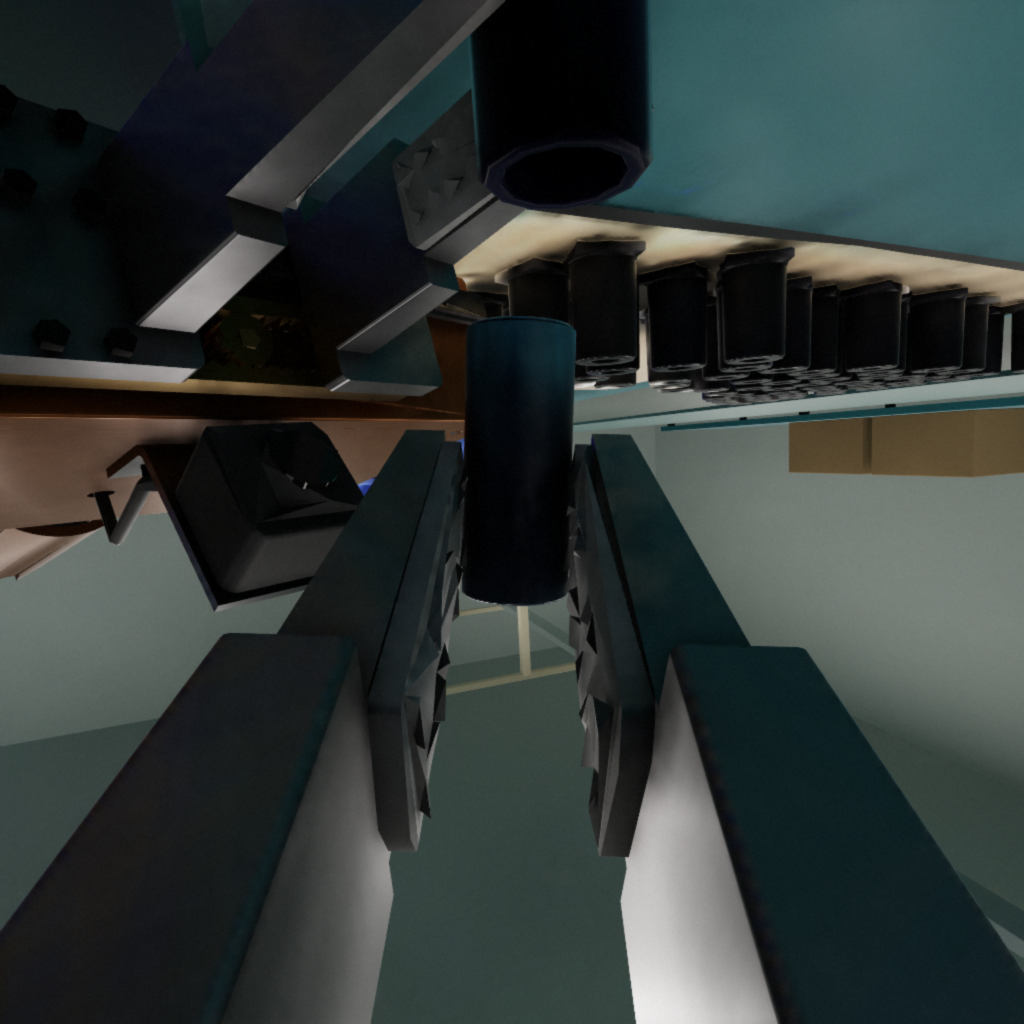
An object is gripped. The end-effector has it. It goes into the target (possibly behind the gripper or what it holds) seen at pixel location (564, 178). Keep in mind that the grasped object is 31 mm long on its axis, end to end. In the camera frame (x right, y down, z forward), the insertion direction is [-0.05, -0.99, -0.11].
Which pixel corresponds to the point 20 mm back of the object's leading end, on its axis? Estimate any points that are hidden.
(516, 502)
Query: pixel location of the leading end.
(521, 327)
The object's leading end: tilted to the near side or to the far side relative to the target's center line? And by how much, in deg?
far side, 1 deg
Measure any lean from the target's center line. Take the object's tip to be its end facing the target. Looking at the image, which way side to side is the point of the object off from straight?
Right
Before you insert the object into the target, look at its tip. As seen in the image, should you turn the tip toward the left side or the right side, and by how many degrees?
The left side, 4 degrees
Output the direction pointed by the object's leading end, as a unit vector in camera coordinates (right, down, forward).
[0.03, -1.00, -0.09]
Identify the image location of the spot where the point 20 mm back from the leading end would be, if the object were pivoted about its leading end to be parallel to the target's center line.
(529, 501)
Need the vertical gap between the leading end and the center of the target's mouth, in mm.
16 mm
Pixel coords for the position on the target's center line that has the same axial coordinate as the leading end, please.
(569, 325)
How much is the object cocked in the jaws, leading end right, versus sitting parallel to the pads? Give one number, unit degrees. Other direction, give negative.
0
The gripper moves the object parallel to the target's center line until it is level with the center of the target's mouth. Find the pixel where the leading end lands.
(514, 181)
